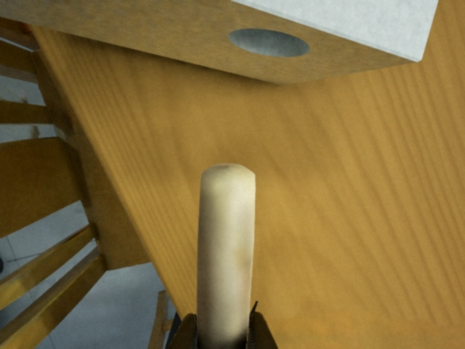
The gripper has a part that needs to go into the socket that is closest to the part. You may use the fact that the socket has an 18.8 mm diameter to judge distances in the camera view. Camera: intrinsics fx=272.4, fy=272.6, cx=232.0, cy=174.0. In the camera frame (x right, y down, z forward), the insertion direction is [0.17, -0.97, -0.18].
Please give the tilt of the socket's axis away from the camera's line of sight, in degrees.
74
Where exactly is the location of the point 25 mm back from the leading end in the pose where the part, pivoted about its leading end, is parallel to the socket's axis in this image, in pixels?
(212, 259)
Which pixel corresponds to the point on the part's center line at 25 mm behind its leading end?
(225, 252)
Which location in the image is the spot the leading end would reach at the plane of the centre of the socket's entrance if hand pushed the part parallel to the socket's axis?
(250, 41)
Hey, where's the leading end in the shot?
(228, 167)
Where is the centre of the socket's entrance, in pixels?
(268, 44)
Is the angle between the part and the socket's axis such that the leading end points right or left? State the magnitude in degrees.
7 degrees left
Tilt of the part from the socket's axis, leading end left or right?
Left
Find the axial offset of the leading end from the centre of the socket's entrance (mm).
29.6
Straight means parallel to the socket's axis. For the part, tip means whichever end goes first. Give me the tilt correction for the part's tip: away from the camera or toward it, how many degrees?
Away from the camera, 9°
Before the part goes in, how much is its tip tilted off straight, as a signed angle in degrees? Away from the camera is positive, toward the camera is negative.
-9°
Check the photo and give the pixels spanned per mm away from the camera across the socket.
1.3
